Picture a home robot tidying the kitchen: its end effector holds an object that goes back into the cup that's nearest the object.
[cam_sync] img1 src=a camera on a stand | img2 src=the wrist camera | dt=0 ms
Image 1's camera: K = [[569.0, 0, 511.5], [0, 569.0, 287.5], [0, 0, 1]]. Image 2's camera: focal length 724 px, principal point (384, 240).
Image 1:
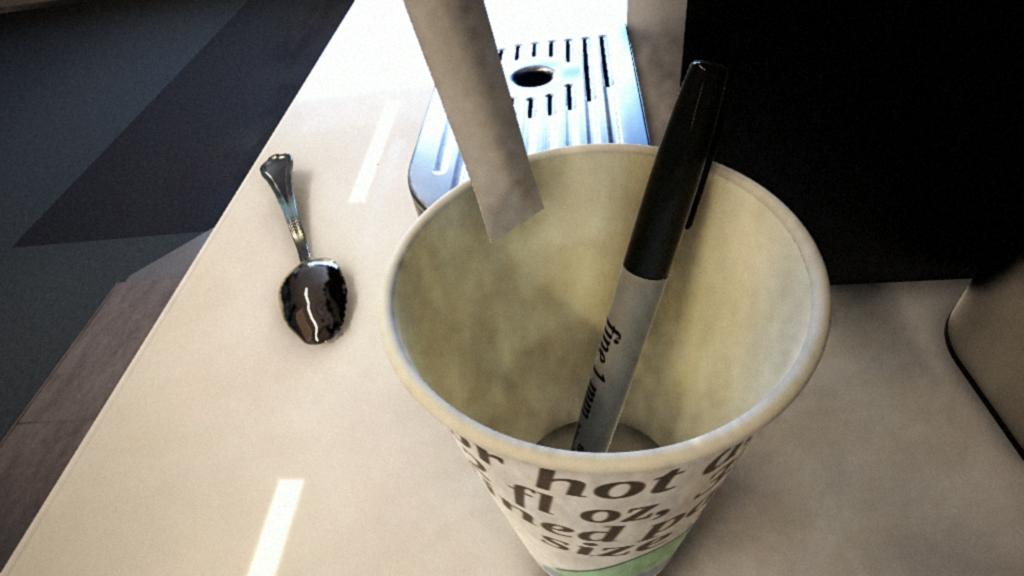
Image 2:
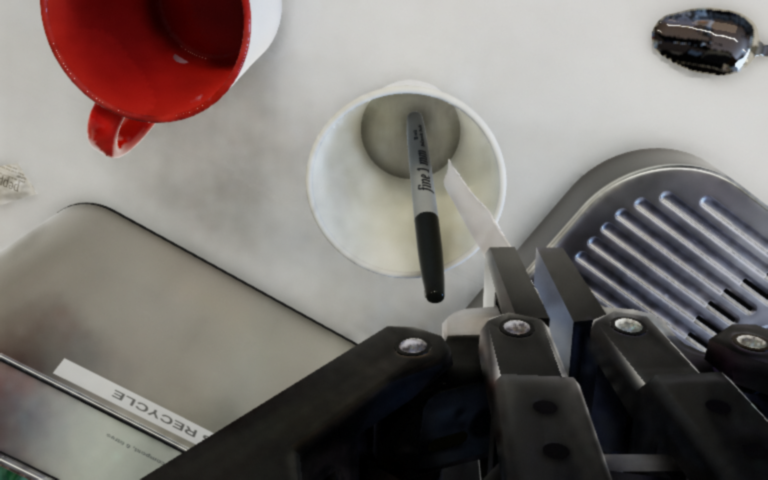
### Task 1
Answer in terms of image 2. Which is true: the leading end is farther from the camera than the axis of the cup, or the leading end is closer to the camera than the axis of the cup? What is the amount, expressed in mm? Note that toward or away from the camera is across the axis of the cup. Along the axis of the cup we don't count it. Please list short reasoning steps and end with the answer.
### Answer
Image 2: leading end at (448, 175), cup at (405, 187)
Image 1: leading end at (517, 225), cup at (592, 262)
Let g be the gap along the axis, d the offset away from image 2's camera, and s the offset to the right in image 2
s ≈ 19.3 mm
In image 2 it looks -6.8 mm out along the axis: 0.29 g + 0.95 d - 0.1 s = -6.8
In image 1 it looks 9.0 mm out along the axis: 0.72 g + 0.42 d + 0.55 s = 9.0
Solving: g = 0.9 mm, d = -5.4 mm
Answer: 5.4 mm closer
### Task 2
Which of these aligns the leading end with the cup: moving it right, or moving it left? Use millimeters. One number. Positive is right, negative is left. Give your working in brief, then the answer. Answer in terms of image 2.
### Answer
Leading end at (448, 175), cup at (405, 187)
Gap along the axis ≈ 0.9 mm
Pushed straight in, it lands at (448, 175)
Its miss has a component of 43.9 px right
Scale that way ≈ 2.27 px/mm
Offset = 43.9 / 2.27 = 19.3 mm
Answer: -19.3
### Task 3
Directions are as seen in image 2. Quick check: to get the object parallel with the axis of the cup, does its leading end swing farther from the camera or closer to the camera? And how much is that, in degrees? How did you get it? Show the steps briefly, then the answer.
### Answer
Leading end at (448, 175)
50 mm back along its center line: (462, 199)
If it were straight, that would be at (453, 212)
The difference has a component of 12.7 px closer to the camera
At about 2.56 px/mm, that's 12.7 / 2.56 = 5.0 mm
Its tail end leans asin(5.0 / 50) = 6° that way, so its leading end points farther from the camera
Answer: 6° closer
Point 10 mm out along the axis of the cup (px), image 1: (591, 225)
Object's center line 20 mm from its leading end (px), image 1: (493, 148)
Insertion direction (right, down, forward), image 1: [0.13, 0.69, 0.71]
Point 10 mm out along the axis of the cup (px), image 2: (404, 194)
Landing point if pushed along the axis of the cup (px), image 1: (518, 228)
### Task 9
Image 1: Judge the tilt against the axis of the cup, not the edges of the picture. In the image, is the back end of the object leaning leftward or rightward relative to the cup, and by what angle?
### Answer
Leftward, 7°
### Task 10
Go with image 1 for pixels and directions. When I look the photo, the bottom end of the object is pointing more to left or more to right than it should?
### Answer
right
